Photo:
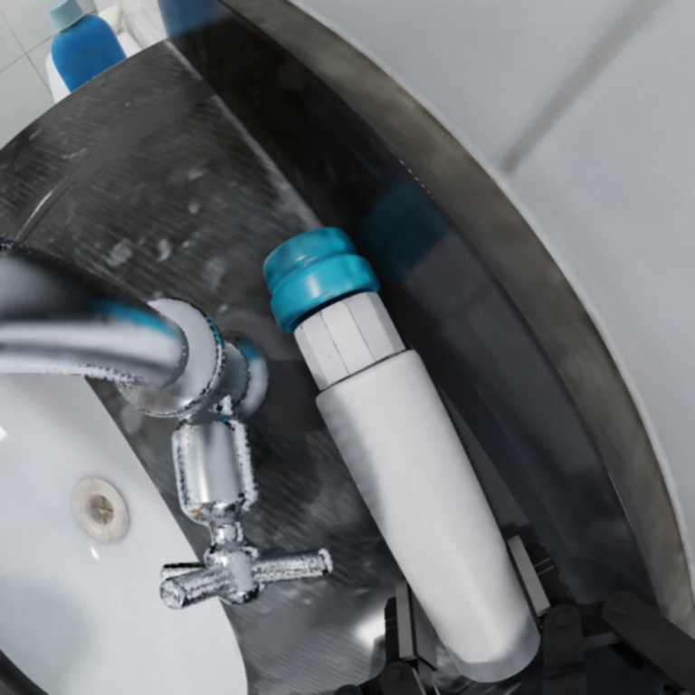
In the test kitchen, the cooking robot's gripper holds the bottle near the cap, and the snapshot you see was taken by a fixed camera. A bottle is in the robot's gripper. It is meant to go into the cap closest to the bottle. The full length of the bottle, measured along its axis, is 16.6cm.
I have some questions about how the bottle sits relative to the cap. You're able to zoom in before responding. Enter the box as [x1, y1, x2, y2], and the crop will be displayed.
[170, 170, 530, 530]
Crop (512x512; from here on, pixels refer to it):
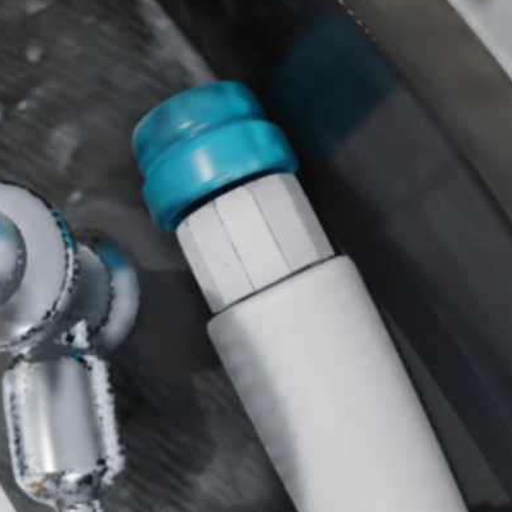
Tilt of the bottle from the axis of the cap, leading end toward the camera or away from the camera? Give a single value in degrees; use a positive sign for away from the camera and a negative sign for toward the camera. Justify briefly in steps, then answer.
Leading end at (235, 205)
50 mm back along its center line: (322, 383)
If it were straight, that would be at (319, 384)
The difference has a component of 0.3 px toward the camera
At about 0.75 px/mm, that's 0.3 / 0.75 = 0.4 mm
Its tail end leans asin(0.4 / 50) = 0° that way
Final answer: 0
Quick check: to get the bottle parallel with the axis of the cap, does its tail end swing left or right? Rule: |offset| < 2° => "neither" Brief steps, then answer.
Leading end at (235, 205)
50 mm back along its center line: (322, 383)
If it were straight, that would be at (319, 384)
The difference has a component of 3.2 px right
At about 4.01 px/mm, that's 3.2 / 4.01 = 0.8 mm
Its tail end leans asin(0.8 / 50) = 1° that way, so its leading end points left
Final answer: neither
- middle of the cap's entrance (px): (230, 199)
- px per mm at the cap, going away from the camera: 0.8
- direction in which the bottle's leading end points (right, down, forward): [-0.44, -0.89, 0.11]
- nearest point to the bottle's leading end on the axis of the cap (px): (232, 204)
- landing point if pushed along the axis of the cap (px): (233, 200)
